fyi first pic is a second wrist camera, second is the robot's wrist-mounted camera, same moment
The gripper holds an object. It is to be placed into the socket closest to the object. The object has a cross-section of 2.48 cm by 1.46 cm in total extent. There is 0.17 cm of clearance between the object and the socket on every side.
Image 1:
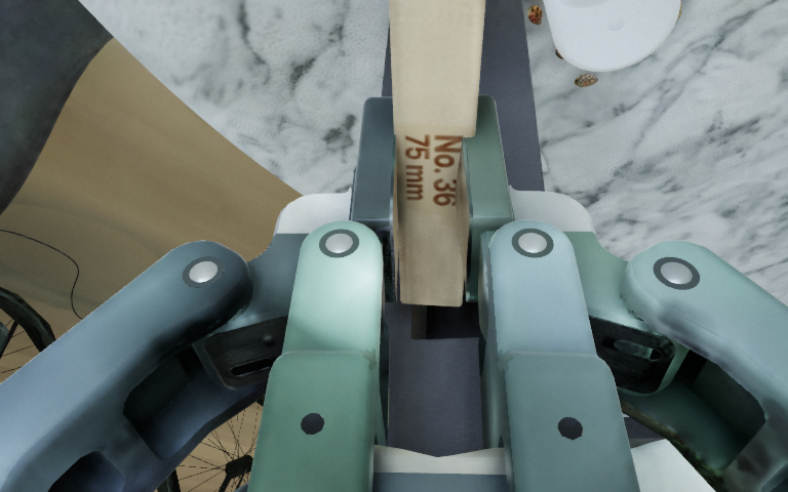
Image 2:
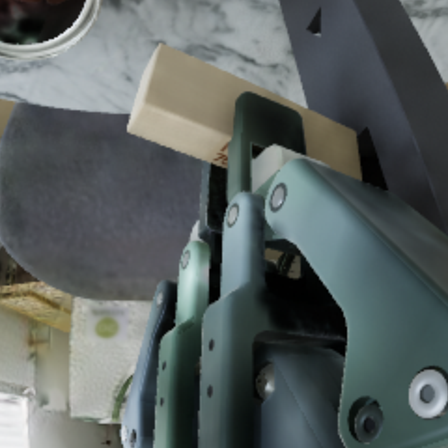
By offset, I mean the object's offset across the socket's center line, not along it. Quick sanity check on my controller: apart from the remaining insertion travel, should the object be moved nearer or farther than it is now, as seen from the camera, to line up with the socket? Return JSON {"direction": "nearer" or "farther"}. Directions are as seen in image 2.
{"direction": "nearer"}

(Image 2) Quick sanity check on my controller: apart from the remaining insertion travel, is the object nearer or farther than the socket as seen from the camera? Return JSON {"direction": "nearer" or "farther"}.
{"direction": "farther"}

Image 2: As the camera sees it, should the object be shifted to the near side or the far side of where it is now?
the near side

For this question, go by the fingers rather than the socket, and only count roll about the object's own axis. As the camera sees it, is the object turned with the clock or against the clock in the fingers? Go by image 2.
with

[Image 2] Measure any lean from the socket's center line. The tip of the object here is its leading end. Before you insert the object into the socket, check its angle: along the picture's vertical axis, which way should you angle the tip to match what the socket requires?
Up

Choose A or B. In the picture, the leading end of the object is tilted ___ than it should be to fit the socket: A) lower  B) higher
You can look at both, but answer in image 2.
A

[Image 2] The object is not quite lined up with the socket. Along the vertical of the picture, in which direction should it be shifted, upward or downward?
Downward

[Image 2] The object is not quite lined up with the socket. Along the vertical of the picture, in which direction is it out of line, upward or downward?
Upward

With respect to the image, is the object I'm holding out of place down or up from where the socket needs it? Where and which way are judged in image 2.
up

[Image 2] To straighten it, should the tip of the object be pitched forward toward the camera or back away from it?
The tip should be pitched forward toward the camera.

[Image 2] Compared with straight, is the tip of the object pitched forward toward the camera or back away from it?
The tip is pitched back away from the camera.
